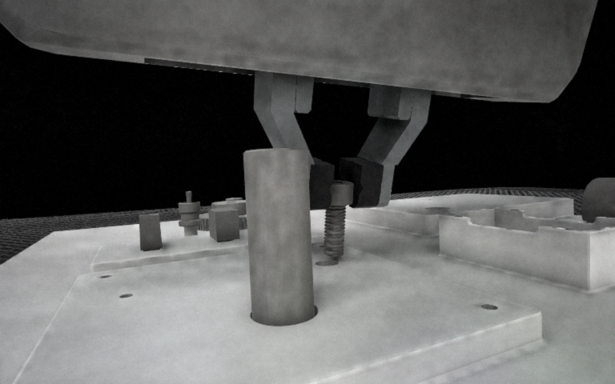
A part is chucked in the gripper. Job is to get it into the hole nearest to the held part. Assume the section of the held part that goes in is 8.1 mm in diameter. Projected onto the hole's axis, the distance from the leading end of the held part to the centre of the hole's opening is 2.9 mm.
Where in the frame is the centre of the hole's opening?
[326, 262]

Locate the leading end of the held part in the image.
[333, 253]

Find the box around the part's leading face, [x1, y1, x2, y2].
[323, 250, 343, 256]

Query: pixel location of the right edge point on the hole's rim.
[338, 262]

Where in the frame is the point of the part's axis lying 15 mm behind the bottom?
[335, 216]

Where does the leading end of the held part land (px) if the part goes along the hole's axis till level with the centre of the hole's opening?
[333, 260]

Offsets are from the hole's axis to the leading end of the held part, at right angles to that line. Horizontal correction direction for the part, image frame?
left

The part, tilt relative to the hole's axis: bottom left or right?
Left

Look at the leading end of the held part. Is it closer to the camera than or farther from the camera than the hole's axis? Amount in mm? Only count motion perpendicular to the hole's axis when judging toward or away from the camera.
3.3 mm farther

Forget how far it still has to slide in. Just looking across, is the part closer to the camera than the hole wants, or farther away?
farther away

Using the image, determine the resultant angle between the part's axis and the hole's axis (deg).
7
